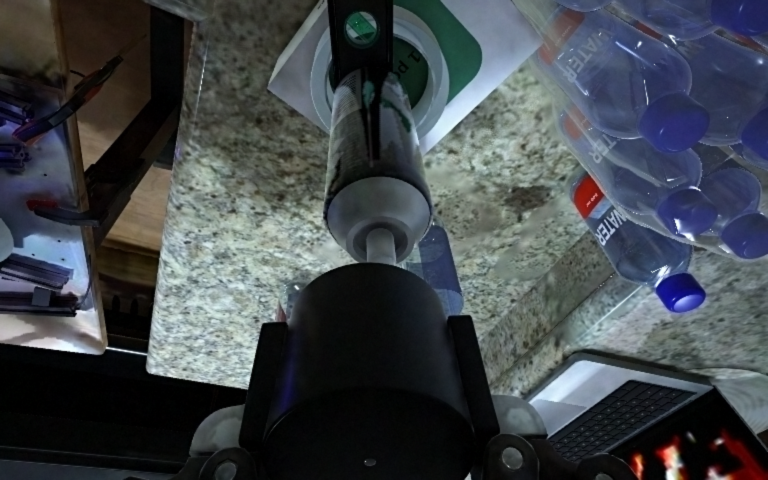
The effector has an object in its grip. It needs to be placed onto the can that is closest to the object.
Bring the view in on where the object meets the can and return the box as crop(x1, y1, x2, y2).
crop(230, 110, 580, 460)
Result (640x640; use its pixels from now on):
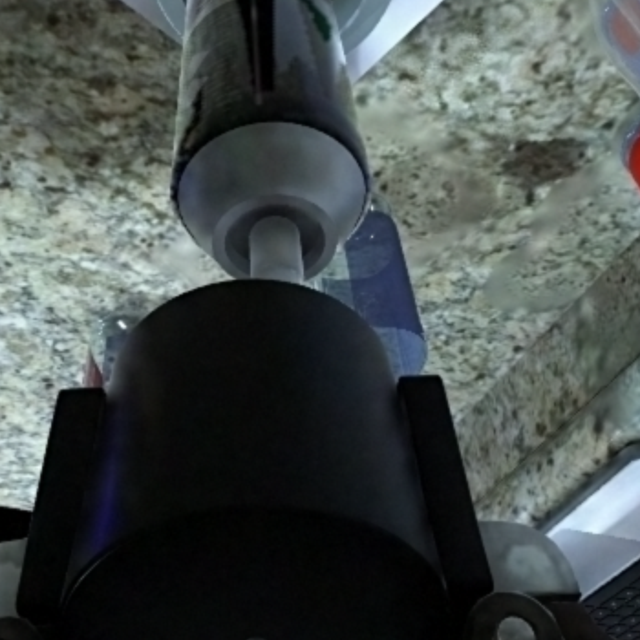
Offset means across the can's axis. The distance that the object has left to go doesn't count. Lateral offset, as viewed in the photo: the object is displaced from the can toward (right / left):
Left
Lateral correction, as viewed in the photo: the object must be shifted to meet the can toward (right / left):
Right
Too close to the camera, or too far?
Too close.
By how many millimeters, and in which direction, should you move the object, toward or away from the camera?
8 mm away from the camera
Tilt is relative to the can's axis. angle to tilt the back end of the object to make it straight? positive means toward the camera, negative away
-11°
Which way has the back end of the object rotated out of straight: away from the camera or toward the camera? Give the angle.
Toward the camera, 11°
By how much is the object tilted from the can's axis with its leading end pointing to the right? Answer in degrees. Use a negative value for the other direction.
0
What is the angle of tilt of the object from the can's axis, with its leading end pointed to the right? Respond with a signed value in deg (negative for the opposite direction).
0
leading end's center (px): [252, 395]
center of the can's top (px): [278, 285]
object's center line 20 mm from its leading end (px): [254, 480]
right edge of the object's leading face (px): [393, 388]
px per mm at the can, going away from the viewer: 3.2
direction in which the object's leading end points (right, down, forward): [-0.04, -0.50, 0.86]
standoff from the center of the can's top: 36 mm
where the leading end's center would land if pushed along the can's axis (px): [248, 259]
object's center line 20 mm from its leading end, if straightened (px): [256, 495]
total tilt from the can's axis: 11 deg
